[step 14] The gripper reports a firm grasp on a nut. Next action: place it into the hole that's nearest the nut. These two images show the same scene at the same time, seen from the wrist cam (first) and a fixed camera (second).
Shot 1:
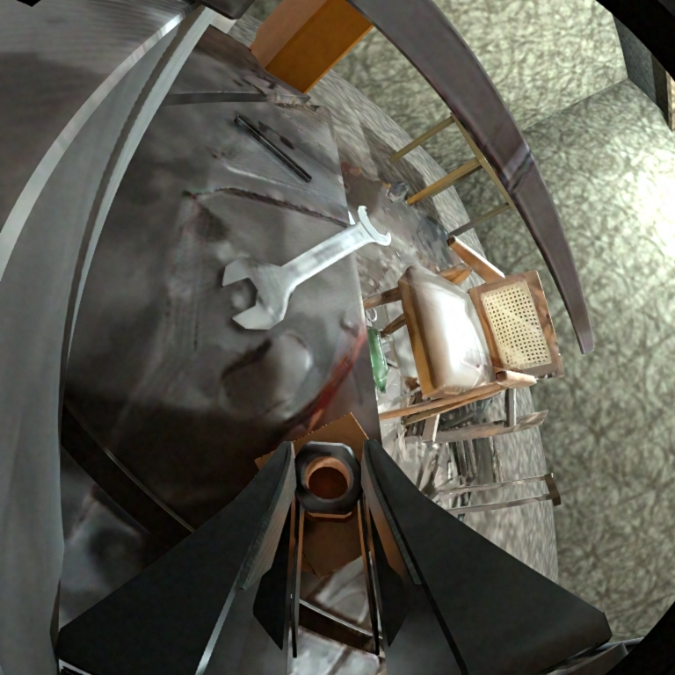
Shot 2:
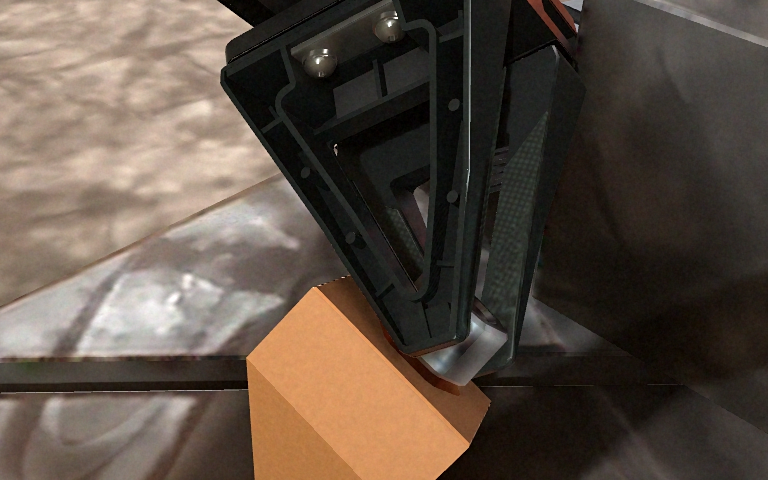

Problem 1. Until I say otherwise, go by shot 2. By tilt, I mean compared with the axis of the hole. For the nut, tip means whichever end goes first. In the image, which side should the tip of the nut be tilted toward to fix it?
Left

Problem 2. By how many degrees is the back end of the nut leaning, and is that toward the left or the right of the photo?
2°, toward the left.
